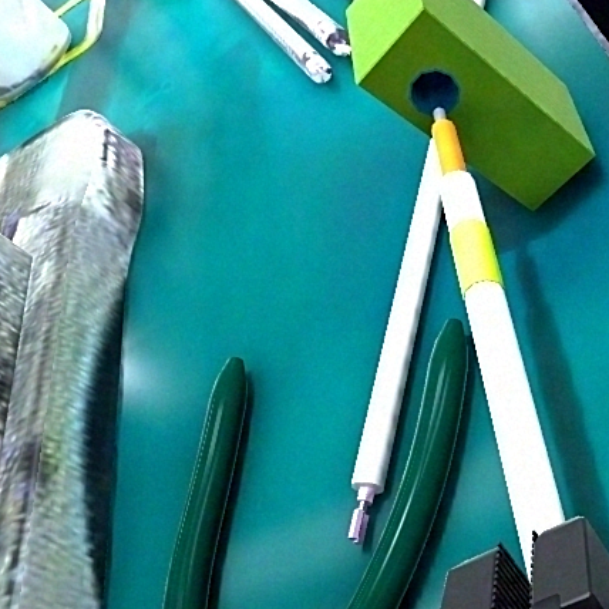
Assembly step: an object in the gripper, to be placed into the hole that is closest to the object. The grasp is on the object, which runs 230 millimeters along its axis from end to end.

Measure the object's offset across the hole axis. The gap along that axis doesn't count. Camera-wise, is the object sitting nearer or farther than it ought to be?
farther
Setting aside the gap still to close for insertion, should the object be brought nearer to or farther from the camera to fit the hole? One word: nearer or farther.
nearer
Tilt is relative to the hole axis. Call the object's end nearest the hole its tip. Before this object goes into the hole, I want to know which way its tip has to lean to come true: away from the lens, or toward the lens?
Away from the lens
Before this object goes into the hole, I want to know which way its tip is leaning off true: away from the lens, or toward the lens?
Toward the lens
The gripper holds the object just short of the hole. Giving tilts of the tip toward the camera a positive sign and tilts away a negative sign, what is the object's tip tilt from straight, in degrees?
+4°
